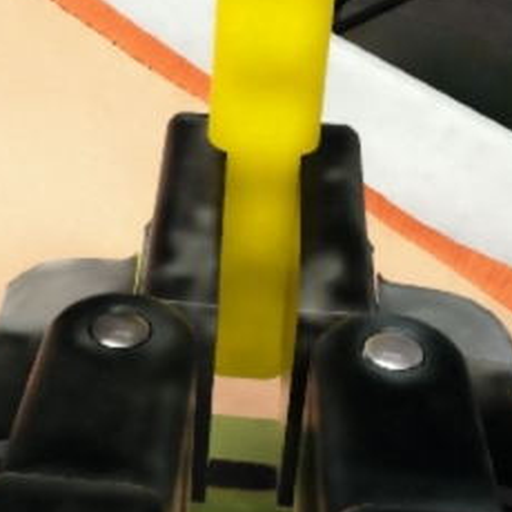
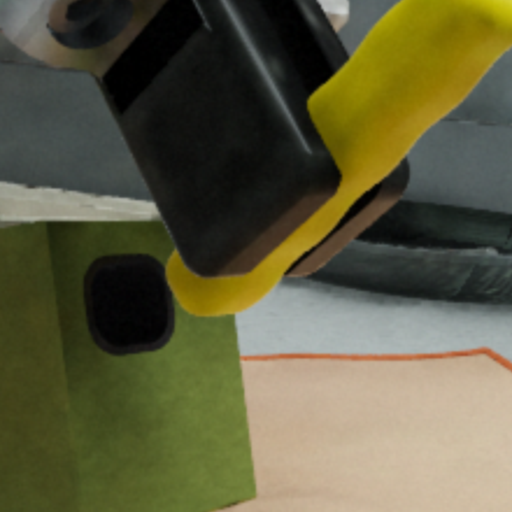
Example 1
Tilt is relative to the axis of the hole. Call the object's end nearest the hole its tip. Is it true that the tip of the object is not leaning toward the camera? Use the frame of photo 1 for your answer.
Yes
